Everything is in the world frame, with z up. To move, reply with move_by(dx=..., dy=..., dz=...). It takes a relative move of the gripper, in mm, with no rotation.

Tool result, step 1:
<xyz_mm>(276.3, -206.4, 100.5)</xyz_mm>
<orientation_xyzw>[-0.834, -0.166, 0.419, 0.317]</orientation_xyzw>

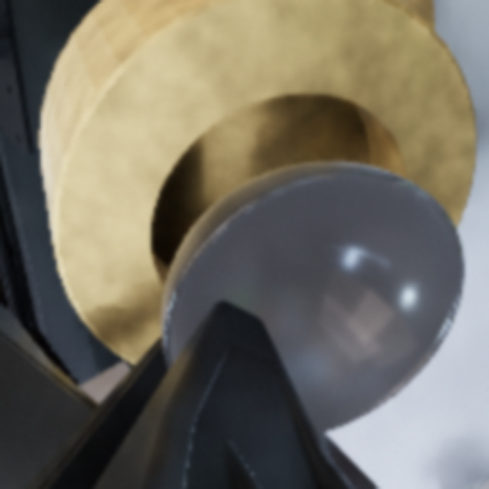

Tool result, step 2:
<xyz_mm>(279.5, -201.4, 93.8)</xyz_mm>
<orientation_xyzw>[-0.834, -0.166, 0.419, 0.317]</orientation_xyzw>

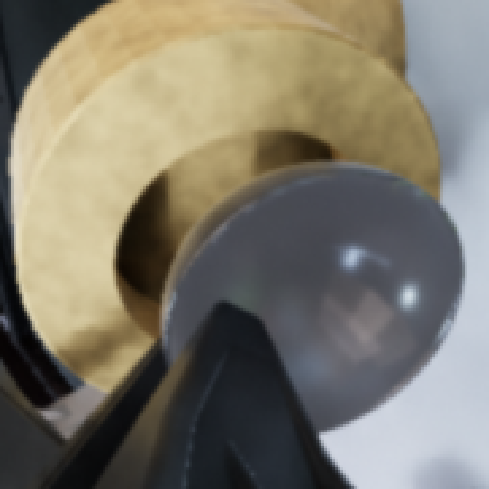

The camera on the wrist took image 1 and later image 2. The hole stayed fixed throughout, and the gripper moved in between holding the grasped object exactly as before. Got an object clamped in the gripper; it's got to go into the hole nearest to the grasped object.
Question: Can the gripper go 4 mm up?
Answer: move_by(dx=0.0, dy=0.0, dz=4.0)

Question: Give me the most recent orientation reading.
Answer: [-0.834, -0.166, 0.419, 0.317]
